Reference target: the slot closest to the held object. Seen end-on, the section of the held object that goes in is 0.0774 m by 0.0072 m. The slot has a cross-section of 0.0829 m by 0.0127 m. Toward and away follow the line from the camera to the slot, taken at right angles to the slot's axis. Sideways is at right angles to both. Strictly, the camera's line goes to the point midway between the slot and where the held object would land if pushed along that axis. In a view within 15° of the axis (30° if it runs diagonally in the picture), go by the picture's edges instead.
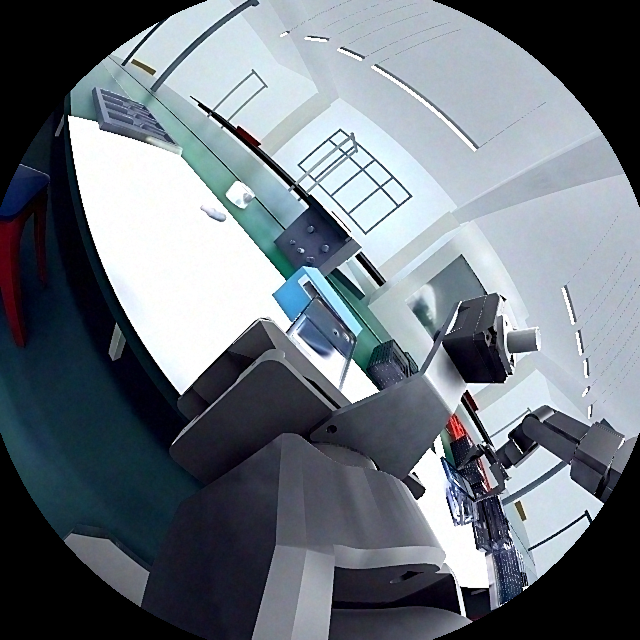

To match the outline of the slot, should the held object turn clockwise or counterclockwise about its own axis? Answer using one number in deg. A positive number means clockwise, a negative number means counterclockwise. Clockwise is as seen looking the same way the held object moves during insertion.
0
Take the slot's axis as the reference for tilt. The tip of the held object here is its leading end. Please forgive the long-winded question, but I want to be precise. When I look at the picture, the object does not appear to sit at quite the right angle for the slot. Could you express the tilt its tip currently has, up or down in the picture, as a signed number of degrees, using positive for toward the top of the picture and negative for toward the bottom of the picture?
+16°
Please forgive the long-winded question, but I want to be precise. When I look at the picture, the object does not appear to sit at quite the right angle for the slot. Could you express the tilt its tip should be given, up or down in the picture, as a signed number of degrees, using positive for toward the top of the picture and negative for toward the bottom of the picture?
-16°
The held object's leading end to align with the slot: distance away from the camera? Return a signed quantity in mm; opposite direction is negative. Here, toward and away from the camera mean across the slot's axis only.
13.7
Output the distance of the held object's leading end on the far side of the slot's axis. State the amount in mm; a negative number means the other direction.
-13.7
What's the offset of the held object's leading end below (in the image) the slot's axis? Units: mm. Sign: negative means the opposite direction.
18.5
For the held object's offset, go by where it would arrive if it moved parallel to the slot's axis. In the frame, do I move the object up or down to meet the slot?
up
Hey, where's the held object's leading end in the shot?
(336, 317)
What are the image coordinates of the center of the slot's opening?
(324, 307)
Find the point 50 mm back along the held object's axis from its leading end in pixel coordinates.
(326, 338)
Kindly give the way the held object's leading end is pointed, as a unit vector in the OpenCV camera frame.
[0.29, -0.45, 0.85]
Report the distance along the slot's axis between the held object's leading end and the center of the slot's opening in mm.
Unclear from this far: roughly 2 to 34 mm. A closer look would help.
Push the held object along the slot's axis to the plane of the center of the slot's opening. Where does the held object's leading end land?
(339, 316)
